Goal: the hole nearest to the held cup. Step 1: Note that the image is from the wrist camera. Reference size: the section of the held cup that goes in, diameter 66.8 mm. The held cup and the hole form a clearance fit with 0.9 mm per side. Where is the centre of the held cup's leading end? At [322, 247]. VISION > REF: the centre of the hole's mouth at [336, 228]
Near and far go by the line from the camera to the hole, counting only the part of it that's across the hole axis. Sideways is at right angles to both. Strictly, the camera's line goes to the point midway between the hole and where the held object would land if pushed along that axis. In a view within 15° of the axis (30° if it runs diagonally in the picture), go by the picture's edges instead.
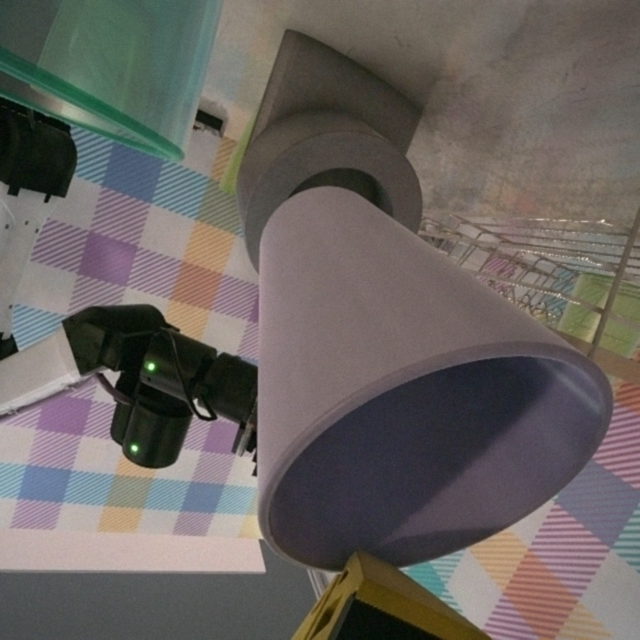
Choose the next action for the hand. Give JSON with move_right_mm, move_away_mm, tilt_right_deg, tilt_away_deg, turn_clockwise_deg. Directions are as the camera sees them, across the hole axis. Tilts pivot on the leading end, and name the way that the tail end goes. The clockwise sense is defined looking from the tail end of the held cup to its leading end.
{"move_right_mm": 11.4, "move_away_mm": 14.6, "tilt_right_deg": 0, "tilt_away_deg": 2, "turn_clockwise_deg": 0}
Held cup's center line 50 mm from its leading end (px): [350, 304]
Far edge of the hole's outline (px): [359, 271]
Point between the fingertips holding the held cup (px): [369, 563]
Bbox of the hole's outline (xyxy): [277, 167, 393, 279]
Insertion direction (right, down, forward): [-0.24, -0.61, 0.76]
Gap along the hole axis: 33.4 mm
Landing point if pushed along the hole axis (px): [307, 218]
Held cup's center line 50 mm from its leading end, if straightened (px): [352, 307]
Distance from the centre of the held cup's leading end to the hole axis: 18.6 mm
